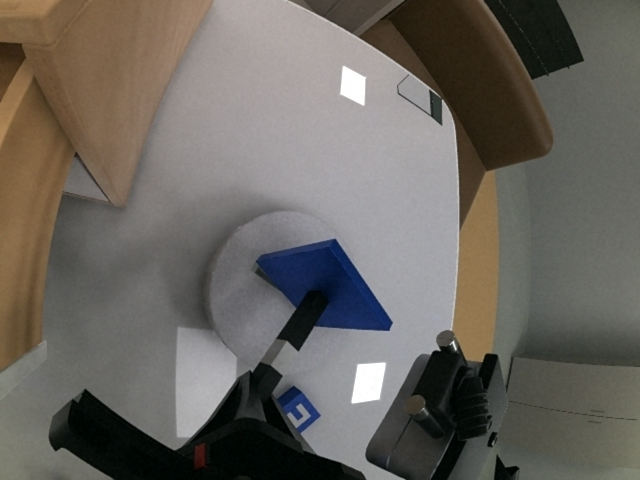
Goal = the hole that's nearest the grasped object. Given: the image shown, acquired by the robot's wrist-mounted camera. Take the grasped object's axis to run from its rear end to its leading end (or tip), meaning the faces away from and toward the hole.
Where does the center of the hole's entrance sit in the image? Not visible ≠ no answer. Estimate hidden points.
(294, 294)
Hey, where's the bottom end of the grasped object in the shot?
(288, 293)
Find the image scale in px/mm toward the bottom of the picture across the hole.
1.2
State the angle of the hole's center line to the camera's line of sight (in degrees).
26°
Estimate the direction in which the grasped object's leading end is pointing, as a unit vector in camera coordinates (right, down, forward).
[-0.69, 0.16, 0.70]
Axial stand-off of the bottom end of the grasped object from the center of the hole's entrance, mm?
6.9 mm
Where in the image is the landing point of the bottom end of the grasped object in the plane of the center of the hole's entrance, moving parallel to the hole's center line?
(284, 292)
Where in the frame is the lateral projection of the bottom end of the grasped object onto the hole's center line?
(298, 294)
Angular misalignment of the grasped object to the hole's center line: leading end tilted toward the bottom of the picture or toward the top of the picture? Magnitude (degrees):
down, 7°
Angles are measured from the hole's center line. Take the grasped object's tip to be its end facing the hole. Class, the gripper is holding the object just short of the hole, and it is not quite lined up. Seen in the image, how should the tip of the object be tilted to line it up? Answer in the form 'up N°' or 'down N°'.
up 7°
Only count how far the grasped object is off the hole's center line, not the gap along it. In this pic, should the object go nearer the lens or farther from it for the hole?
Farther
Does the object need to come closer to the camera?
No.
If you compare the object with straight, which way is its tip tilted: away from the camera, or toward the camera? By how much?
Toward the camera, 12 degrees
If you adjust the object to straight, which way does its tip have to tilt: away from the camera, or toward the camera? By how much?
Away from the camera, 12 degrees
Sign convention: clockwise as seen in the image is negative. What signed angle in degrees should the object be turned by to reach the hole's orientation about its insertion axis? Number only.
11
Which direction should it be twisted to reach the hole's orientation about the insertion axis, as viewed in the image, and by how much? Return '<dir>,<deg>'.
counterclockwise,11
